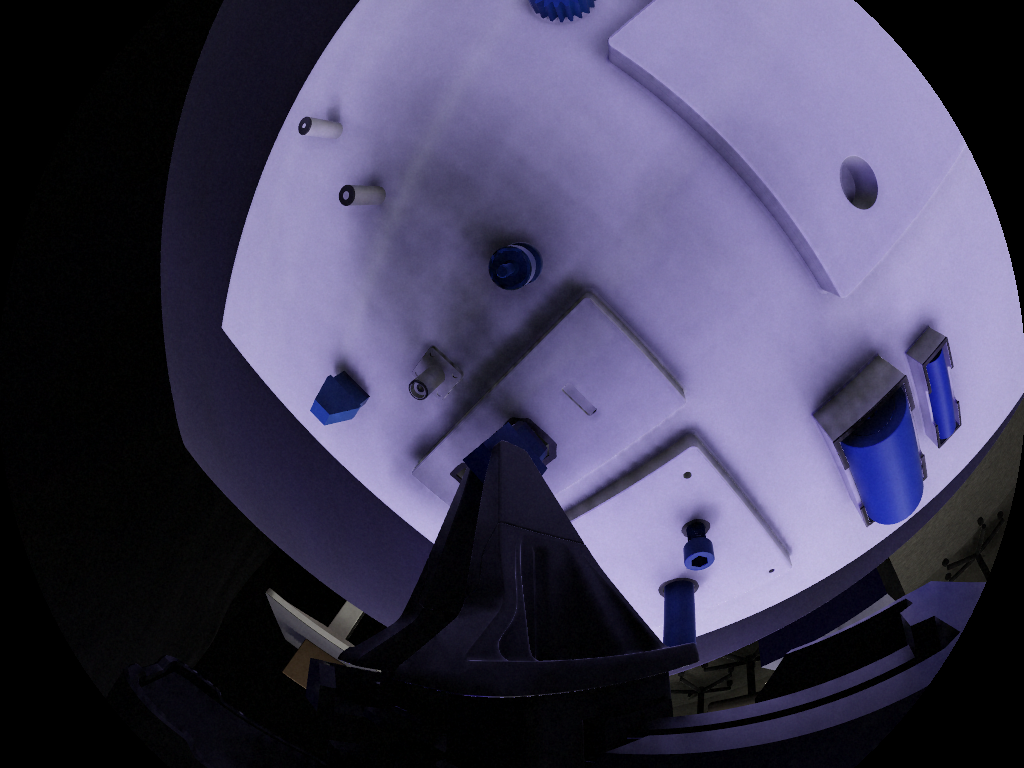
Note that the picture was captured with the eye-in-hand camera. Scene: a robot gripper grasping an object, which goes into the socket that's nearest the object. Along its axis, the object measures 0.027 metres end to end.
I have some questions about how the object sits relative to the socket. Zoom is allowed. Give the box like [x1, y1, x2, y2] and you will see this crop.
[470, 390, 570, 490]
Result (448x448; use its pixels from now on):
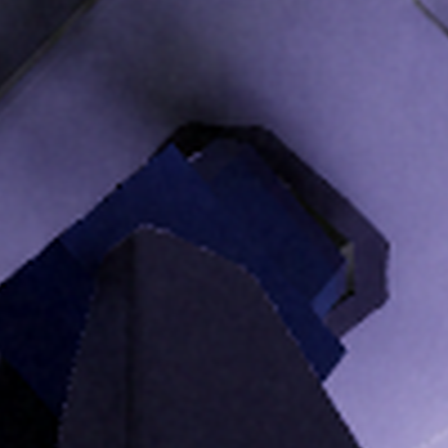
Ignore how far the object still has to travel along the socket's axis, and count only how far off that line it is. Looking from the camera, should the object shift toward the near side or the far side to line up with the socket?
Far side
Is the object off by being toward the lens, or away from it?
Toward the lens, 3.0 mm.
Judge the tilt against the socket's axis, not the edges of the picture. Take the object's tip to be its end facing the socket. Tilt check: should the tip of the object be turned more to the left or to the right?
left
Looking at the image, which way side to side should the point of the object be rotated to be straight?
Left
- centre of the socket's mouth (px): [265, 232]
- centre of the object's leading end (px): [267, 224]
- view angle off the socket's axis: 37°
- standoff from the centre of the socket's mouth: 2.9 mm
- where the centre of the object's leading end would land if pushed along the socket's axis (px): [275, 205]
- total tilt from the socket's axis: 13°
